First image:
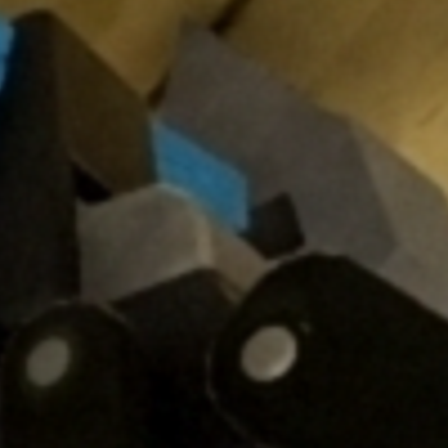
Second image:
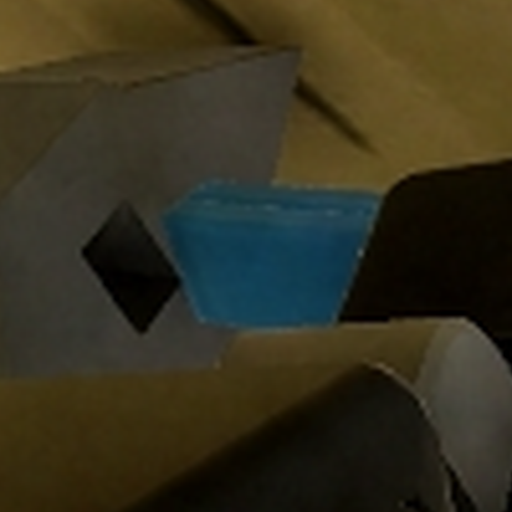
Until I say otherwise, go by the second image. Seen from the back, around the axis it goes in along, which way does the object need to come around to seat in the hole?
Counterclockwise
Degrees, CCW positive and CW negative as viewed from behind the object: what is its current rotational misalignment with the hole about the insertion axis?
-14°
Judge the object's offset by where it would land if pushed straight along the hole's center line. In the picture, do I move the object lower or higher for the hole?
Move it lower in the picture.
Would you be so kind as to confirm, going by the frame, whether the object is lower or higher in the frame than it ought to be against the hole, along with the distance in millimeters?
Higher, 2.7 mm
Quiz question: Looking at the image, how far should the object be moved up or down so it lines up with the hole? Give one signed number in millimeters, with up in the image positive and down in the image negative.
-2.7 mm
